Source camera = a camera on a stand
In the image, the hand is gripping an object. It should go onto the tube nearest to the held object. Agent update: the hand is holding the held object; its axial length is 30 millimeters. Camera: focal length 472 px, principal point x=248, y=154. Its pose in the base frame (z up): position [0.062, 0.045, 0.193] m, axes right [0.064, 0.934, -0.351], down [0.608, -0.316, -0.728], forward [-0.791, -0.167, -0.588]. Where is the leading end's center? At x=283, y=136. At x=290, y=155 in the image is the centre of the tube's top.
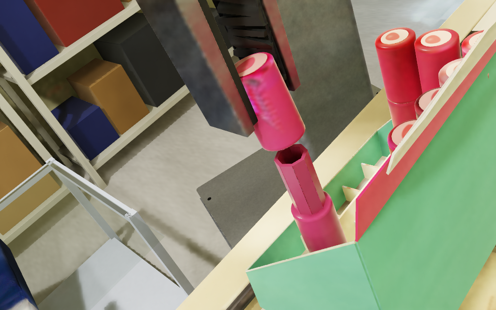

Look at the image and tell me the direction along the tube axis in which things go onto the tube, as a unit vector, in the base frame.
[0.00, 0.00, -1.00]
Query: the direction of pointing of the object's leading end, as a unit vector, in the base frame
[0.07, 0.07, -0.99]
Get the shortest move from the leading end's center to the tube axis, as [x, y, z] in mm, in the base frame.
[0.2, -0.2, 0.0]
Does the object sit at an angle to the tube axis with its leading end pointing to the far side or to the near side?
near side
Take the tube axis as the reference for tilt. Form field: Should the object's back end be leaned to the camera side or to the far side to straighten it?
The back end should be leaned 5° to the camera side.
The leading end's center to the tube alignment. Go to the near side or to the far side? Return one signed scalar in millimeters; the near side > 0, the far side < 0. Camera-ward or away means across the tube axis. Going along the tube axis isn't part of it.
0.2
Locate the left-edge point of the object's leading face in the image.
x=261, y=146
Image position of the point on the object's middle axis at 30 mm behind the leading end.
x=247, y=65
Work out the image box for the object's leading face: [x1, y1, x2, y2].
[261, 121, 305, 152]
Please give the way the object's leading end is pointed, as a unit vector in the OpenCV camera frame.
[0.42, 0.75, 0.52]
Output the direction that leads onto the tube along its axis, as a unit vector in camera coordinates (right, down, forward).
[0.35, 0.73, 0.59]
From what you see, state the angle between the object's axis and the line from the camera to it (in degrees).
59°
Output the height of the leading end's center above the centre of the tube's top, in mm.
8.9 mm
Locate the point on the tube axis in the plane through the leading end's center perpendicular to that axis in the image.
x=283, y=136
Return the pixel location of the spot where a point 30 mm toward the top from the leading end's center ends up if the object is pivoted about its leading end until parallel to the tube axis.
x=254, y=65
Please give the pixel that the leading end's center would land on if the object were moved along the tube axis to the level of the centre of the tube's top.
x=290, y=154
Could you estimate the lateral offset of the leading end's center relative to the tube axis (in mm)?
0.3 mm
